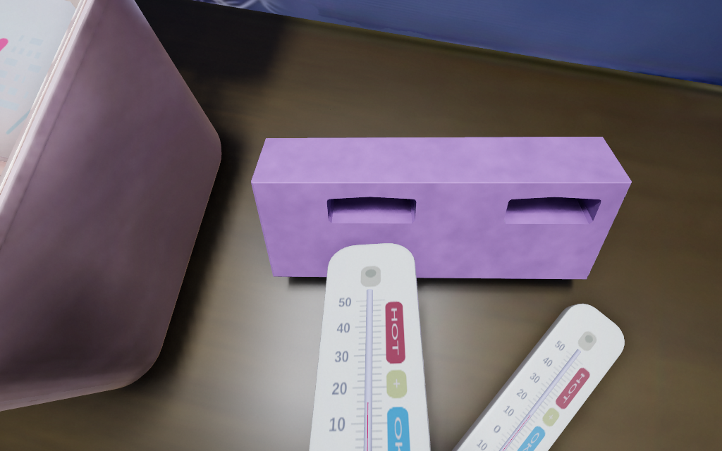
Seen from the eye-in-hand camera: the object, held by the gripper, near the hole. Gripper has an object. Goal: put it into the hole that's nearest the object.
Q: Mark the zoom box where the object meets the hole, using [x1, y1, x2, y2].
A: [180, 100, 510, 430]
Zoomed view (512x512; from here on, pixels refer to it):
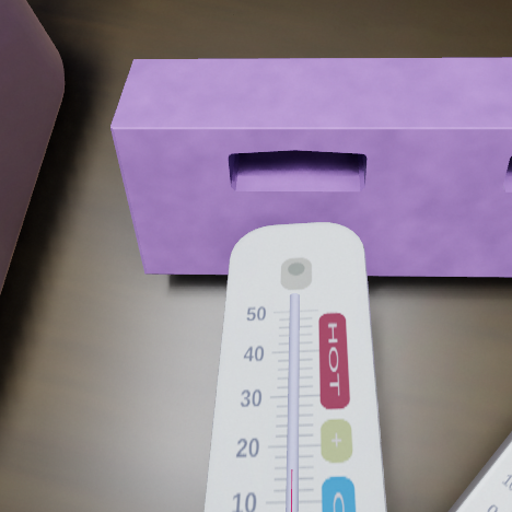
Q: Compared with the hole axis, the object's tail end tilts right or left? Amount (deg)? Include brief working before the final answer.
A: Leading end at (298, 234)
50 mm back along its center line: (296, 425)
If it were straight, that would be at (293, 425)
The difference has a component of 3.0 px right
At about 5.32 px/mm, that's 3.0 / 5.32 = 0.6 mm
Its tail end leans asin(0.6 / 50) = 1° that way, so its leading end points left
=> right, 1 degree
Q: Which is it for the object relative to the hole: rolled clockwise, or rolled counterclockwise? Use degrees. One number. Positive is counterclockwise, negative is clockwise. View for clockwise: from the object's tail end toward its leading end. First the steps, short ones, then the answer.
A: Across its leading end, its midline runs from (254, 237) to (342, 231)
Matched to the hole, that would run from (254, 234) to (342, 234)
So it's rolled about 5° counterclockwise
=> 5
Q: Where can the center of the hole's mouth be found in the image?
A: (297, 171)
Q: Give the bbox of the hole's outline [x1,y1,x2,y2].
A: [228, 150, 367, 191]
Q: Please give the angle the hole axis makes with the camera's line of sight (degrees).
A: 41 degrees
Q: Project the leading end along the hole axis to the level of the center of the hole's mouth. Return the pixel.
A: (299, 172)
